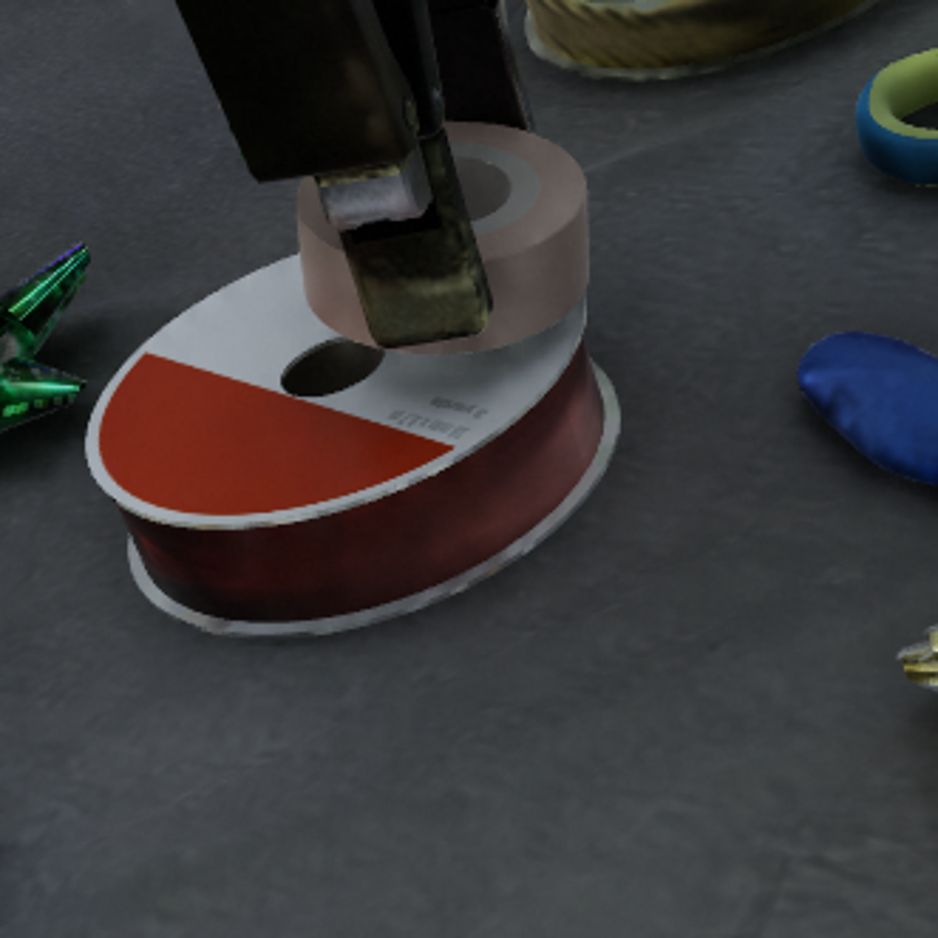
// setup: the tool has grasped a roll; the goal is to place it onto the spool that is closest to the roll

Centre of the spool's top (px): (332, 365)
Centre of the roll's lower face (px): (446, 280)
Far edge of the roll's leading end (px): (421, 210)
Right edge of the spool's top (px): (580, 274)
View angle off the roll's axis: 59 deg
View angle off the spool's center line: 62 deg
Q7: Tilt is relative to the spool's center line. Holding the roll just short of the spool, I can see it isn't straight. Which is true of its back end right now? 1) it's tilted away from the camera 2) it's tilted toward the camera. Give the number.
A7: 2
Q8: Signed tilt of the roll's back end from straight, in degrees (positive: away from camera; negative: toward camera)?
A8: -5°
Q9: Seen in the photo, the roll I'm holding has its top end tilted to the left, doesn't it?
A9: No
